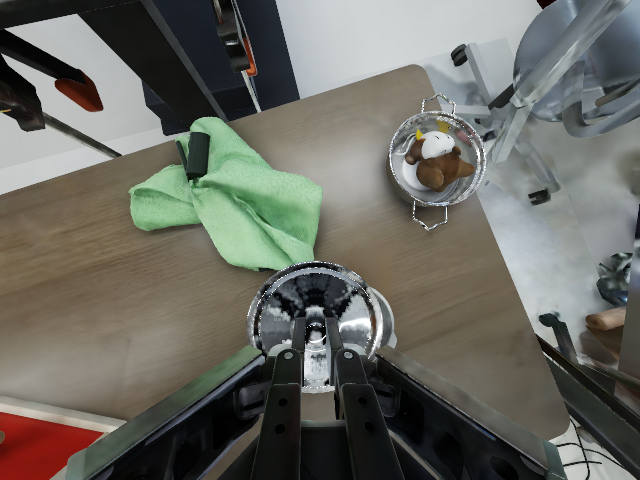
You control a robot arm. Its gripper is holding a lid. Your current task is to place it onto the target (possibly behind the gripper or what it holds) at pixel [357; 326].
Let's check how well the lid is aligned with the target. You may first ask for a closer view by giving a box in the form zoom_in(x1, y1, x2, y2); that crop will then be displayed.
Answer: zoom_in(120, 210, 380, 470)
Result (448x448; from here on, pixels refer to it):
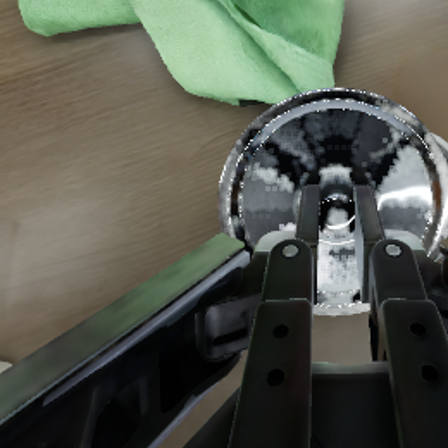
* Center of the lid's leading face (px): (336, 202)
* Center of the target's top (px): (408, 200)
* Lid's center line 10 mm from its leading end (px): (337, 214)
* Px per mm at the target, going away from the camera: 2.2
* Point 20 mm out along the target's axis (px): (418, 216)
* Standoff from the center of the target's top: 19.4 mm
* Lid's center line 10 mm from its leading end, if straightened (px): (337, 210)
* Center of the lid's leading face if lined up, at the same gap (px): (418, 215)
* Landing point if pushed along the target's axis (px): (336, 188)

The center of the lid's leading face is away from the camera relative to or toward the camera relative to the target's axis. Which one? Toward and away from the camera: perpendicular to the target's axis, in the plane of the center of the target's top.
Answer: Toward

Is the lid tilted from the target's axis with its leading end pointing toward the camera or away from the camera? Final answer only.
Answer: Toward

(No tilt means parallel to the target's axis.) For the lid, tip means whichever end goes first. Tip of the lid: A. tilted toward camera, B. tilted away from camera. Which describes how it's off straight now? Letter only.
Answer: A

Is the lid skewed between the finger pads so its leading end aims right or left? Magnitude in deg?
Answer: 1° right
